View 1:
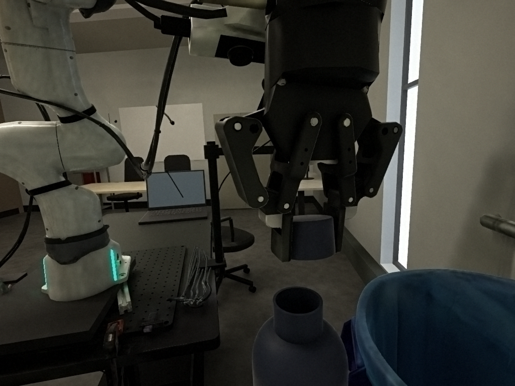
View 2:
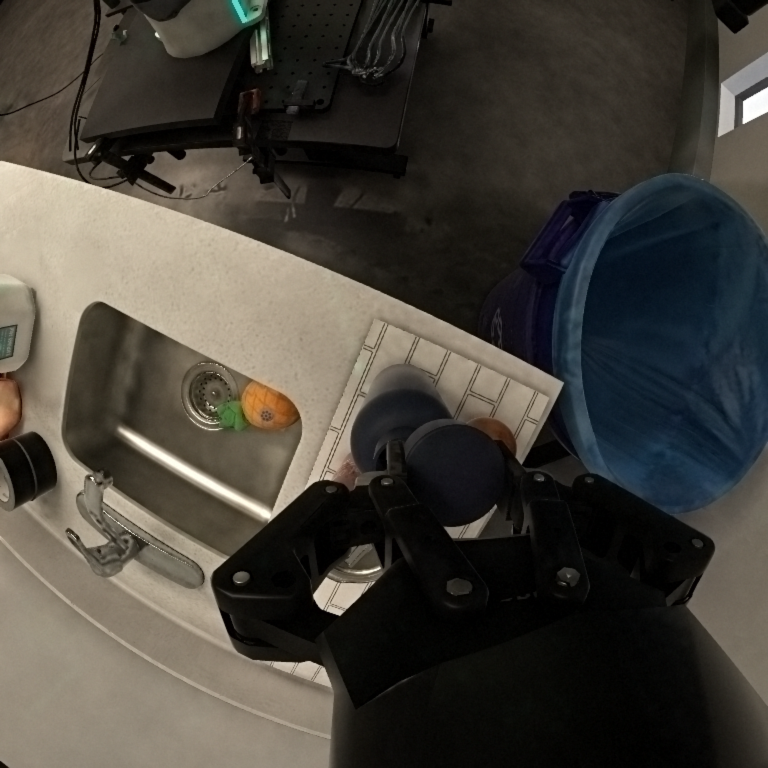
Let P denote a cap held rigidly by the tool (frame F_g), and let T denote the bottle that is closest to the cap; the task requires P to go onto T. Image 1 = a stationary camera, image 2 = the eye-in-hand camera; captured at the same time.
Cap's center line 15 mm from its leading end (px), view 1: [306, 234]
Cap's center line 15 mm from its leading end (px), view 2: [450, 470]
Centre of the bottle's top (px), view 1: [297, 299]
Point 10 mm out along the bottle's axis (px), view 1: [297, 287]
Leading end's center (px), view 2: [444, 463]
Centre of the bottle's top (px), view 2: [405, 468]
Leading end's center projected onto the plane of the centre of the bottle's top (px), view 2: [438, 445]
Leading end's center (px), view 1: [307, 253]
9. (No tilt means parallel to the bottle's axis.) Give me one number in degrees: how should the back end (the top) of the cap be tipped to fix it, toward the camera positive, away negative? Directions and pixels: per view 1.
+9°
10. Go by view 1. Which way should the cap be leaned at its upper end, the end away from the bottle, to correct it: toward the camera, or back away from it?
Toward the camera
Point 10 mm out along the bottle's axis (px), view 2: [405, 476]
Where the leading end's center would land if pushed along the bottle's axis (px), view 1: [308, 285]
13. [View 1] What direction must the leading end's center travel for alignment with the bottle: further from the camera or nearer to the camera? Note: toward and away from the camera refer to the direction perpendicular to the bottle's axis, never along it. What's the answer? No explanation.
Nearer
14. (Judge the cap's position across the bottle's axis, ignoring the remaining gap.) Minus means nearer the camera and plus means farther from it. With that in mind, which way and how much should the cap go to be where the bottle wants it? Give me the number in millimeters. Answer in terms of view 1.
-21 mm
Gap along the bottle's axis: 27 mm
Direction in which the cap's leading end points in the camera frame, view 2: [0.01, 0.01, 1.00]
